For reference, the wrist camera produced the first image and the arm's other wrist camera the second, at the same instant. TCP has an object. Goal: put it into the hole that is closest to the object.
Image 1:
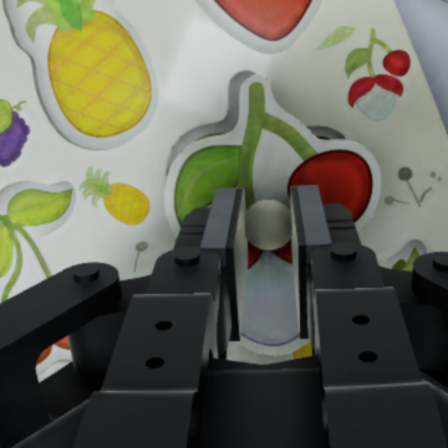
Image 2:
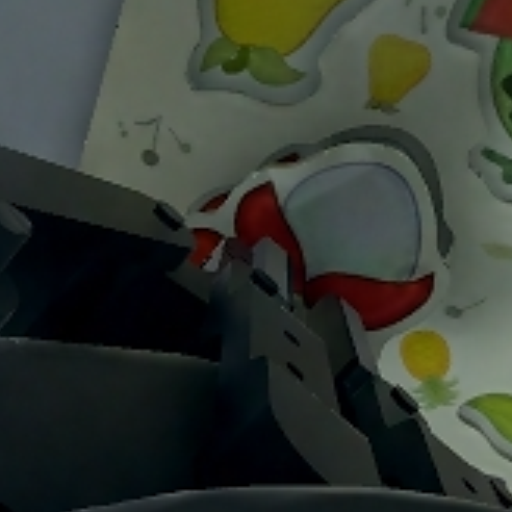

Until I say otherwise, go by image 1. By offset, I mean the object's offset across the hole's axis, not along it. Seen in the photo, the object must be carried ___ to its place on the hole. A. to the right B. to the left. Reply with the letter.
B

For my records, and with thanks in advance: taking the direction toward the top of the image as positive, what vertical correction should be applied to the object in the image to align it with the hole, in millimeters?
+1 mm

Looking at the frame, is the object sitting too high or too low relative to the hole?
Too low

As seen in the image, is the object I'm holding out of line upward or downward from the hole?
downward

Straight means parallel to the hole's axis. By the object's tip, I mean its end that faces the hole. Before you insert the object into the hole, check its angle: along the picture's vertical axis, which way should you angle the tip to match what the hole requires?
Down

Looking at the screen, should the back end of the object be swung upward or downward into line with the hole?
upward

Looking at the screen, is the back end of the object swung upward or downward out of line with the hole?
downward
